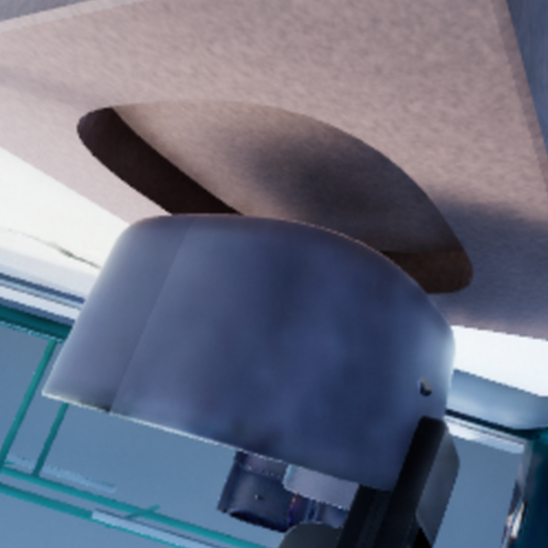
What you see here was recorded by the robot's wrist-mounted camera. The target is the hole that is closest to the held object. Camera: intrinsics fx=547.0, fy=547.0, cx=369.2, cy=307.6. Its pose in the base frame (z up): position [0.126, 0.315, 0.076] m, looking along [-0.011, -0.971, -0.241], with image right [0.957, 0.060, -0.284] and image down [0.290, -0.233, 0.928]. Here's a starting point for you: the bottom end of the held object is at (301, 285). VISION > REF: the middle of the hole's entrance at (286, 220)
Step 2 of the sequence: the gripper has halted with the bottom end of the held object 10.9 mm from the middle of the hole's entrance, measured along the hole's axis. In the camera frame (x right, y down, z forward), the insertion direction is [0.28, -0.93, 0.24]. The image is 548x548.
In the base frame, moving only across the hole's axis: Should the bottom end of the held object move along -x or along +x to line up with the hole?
-x
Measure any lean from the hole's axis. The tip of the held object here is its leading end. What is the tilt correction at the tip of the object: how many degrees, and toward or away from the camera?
4° toward the camera
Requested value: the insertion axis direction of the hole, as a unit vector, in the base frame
[0.00, 0.00, -1.00]
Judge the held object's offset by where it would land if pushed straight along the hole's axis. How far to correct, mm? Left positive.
9 mm
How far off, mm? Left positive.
-9 mm
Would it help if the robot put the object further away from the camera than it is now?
No
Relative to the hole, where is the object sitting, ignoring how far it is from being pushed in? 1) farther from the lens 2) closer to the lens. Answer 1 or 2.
1
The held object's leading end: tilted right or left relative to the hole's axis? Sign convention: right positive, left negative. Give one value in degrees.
-1
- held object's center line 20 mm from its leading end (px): (277, 358)
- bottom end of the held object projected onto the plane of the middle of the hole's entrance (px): (314, 247)
